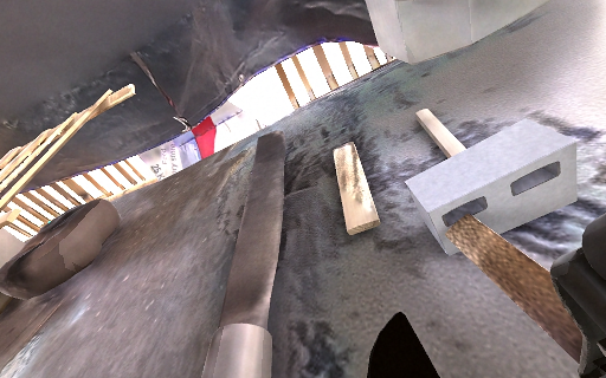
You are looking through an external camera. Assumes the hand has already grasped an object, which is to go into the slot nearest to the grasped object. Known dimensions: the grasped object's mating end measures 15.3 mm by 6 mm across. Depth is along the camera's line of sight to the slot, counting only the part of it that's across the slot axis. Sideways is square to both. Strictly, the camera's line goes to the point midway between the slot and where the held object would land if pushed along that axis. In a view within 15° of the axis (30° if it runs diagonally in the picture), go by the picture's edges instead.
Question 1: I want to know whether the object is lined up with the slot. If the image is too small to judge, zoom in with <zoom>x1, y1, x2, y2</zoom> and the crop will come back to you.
<zoom>420, 180, 580, 340</zoom>
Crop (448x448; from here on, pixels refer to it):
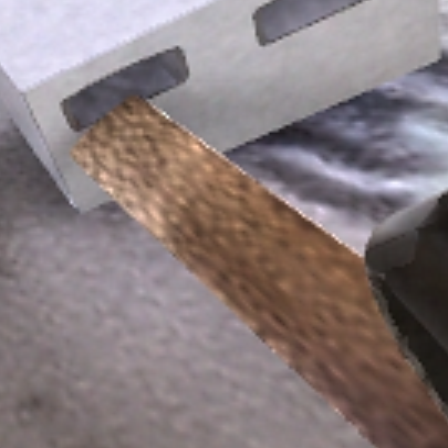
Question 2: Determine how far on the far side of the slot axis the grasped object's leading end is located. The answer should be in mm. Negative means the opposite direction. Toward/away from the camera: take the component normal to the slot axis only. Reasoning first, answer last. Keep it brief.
Leading end at (107, 129), slot at (124, 89)
Gap along the axis ≈ 1.6 mm
Pushed straight in, it lands at (102, 123)
Its miss has a component of 17.3 px away from the camera
Scale that way ≈ 3.86 px/mm
Offset = 17.3 / 3.86 = 4.5 mm
So: 4.5
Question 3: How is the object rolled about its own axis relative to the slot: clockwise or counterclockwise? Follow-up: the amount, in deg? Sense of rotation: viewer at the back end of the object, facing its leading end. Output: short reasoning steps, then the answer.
Across its leading end, its midline runs from (73, 159) to (141, 98)
Matched to the slot, that would run from (68, 152) to (147, 106)
So it's rolled about 18° counterclockwise
So: 18° counterclockwise
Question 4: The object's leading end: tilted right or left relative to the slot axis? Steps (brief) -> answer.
Leading end at (107, 129)
50 mm back along its center line: (406, 378)
If it were straight, that would be at (349, 415)
The difference has a component of 71.2 px right
At about 9.75 px/mm, that's 71.2 / 9.75 = 7.3 mm
Its back end leans asin(7.3 / 50) = 8° that way, so its leading end points left
So: left
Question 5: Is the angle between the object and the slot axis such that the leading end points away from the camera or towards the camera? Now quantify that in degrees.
2° away
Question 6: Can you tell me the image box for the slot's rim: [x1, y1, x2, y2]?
[69, 53, 180, 125]
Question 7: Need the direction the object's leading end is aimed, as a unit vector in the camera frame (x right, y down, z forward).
[-0.16, -0.44, 0.88]
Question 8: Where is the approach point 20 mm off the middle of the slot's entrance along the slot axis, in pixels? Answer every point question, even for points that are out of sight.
(204, 174)
